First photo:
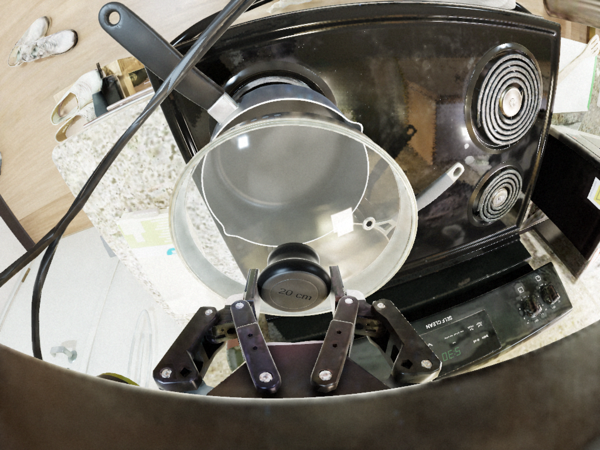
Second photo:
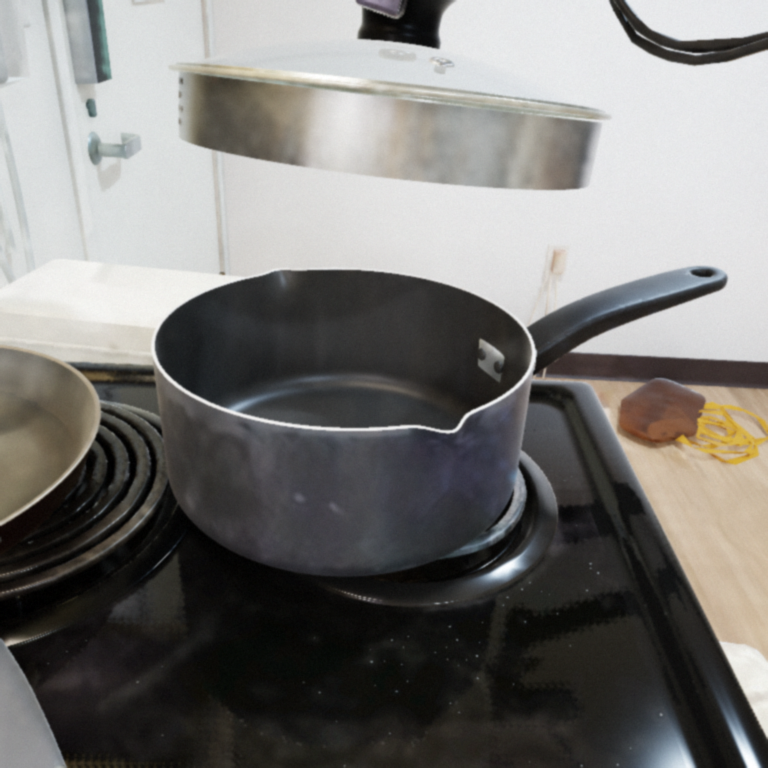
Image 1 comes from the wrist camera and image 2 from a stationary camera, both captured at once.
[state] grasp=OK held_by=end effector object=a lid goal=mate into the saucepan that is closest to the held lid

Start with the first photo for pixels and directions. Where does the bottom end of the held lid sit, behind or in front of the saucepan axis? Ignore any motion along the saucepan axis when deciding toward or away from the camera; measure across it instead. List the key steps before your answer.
The first photo: leading end at [292, 221], saucepan at [287, 183]
The second photo: leading end at [386, 157], saucepan at [345, 332]
Let g be the gap along the axis, d the offset away from the first photo's camera, and s the offset to the right in the first photo
s ≈ -4.1 mm
In the first photo it looks 33.9 mm out along the axis: 0.53 g + 0.85 d + 0.01 s = 33.9
In the second photo it looks 86.4 mm out along the axis: 0.91 g + 0.03 d - 0.42 s = 86.4
Solving: g = 93.7 mm, d = -18.5 mm
Final answer: in front
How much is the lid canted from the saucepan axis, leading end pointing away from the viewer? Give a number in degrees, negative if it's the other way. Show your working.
If it were straight, the lid would be seen about 40° from end-on
It's seen about 36° from end-on
Its back end leans 40 - 36 = 4° toward the viewer, so its leading end points away from the viewer
Final answer: 4
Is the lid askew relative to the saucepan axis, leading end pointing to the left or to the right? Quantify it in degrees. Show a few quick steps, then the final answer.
Leading end at [292, 221]
50 mm back along its center line: [293, 261]
If it were straight, that would be at [301, 263]
The difference has a component of 7.8 px to the left
At about 1.33 px/mm, that's 7.8 / 1.33 = 5.9 mm
Its back end leans asin(5.9 / 50) = 7° that way, so its leading end points to the right
Final answer: right, 7 degrees
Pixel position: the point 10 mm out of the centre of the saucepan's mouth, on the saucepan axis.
[288, 187]
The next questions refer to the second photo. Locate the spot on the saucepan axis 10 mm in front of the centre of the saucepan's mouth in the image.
[345, 316]
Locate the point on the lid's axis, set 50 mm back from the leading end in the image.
[398, 46]
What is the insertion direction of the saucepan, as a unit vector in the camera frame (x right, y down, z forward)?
[-0.04, 0.87, 0.48]
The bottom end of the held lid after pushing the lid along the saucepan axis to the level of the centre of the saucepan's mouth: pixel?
[378, 331]
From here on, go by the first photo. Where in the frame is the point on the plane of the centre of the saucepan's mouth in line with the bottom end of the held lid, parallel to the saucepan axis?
[281, 171]
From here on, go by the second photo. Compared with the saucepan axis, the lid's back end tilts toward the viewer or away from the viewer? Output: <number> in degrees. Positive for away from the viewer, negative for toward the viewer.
7
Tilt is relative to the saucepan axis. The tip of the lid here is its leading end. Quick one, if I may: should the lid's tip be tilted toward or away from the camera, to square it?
Away
